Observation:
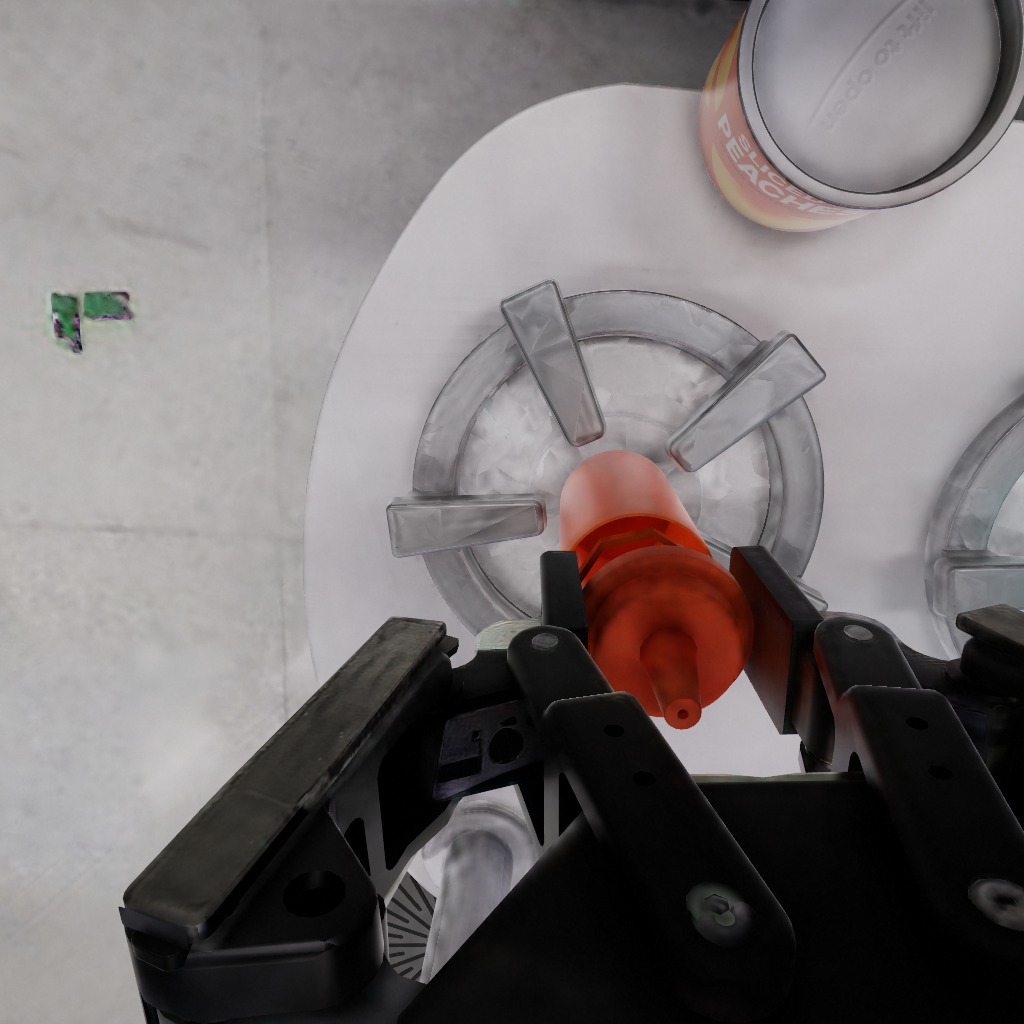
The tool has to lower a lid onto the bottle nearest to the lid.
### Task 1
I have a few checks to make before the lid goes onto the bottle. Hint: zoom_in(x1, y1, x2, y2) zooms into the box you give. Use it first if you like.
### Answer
zoom_in(480, 410, 790, 720)
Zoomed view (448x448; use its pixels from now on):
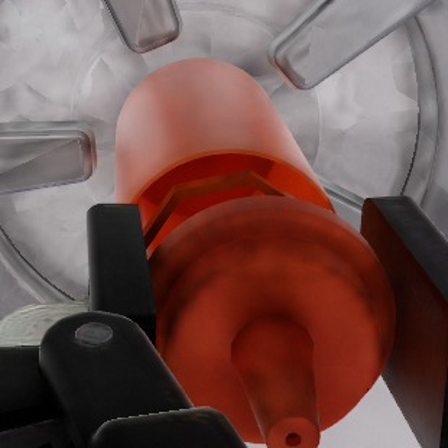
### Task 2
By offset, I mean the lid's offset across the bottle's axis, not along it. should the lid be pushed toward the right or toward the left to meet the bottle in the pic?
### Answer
toward the left
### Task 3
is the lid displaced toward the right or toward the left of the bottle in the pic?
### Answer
toward the right
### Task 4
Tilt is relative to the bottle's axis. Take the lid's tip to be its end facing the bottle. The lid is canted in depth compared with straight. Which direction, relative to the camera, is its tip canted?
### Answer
Toward the camera
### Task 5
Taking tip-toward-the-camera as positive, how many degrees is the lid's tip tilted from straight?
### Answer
5 degrees
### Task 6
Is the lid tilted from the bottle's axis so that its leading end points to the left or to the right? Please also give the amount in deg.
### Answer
0 degrees
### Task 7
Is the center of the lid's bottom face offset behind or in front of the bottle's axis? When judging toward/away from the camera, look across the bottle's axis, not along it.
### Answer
behind
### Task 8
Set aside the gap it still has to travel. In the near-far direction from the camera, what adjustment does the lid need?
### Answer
Move it nearer the camera.
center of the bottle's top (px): (231,271)
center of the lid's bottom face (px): (259,311)
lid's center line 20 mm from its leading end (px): (285,385)
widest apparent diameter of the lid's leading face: 256 px
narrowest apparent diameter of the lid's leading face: 226 px
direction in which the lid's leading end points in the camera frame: [0.01, -0.32, 0.95]
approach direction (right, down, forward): [0.05, -0.24, 0.97]
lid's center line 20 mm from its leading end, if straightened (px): (280,372)
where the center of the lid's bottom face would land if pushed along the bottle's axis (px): (249,282)
